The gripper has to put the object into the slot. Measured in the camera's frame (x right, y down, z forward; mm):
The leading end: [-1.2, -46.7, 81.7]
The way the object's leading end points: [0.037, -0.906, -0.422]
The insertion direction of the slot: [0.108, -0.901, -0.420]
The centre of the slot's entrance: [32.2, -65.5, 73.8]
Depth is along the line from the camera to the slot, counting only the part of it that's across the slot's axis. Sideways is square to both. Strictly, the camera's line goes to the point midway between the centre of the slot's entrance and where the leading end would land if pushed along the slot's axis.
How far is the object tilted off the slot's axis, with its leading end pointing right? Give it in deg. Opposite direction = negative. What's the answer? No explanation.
-4
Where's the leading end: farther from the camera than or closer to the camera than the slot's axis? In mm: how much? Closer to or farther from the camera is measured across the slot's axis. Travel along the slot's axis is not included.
5.1 mm closer
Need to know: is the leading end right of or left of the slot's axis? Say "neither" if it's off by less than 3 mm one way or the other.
left
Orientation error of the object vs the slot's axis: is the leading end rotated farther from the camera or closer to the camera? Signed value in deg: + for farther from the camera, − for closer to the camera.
-1
